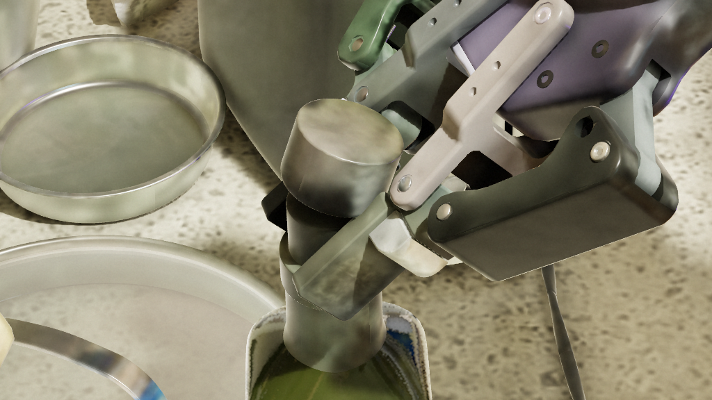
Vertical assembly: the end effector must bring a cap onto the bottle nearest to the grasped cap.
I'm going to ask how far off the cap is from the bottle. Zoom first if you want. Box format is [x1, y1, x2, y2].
[210, 80, 410, 280]
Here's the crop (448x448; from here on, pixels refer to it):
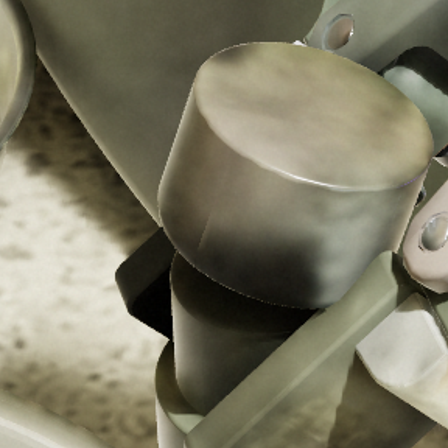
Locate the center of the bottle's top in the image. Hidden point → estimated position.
[269, 267]
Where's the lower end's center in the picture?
[271, 236]
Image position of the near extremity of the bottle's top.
[271, 335]
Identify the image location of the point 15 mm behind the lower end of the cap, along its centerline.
[306, 139]
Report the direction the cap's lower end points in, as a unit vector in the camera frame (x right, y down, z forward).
[-0.29, 0.78, 0.55]
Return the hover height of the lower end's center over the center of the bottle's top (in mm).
5.7 mm
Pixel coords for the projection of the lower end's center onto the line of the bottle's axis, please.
[267, 233]
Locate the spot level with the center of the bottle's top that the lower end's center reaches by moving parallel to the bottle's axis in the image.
[273, 270]
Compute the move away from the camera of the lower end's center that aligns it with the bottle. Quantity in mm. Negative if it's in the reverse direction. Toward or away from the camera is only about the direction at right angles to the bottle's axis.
0.6
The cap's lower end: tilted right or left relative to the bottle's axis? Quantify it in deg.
Left, 18°
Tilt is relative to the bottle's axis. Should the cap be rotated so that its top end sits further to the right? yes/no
no
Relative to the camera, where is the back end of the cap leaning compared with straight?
Away from the camera
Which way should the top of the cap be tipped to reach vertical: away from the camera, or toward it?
toward
